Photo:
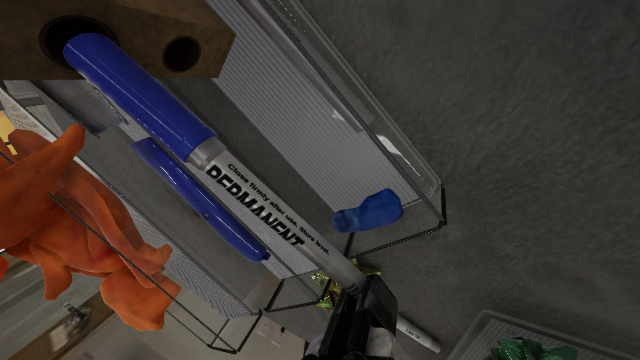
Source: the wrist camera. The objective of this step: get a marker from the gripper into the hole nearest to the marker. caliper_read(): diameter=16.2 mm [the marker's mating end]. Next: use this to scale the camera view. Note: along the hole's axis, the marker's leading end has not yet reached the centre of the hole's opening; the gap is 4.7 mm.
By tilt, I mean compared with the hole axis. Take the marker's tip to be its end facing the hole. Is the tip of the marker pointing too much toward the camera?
Yes

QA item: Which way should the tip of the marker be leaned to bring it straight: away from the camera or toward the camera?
The tip should be leaned 9° away from the camera.

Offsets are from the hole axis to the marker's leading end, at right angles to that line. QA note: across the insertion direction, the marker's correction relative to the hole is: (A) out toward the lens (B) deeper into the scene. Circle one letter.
B

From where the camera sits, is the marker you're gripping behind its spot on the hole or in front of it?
In front

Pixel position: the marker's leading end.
(90, 51)

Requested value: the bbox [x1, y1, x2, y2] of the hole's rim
[45, 18, 116, 68]

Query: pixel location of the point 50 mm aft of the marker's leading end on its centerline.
(207, 153)

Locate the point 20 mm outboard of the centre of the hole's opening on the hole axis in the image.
(129, 87)

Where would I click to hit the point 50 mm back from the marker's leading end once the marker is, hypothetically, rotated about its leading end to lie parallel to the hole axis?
(198, 153)

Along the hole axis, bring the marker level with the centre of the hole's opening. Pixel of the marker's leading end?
(79, 40)
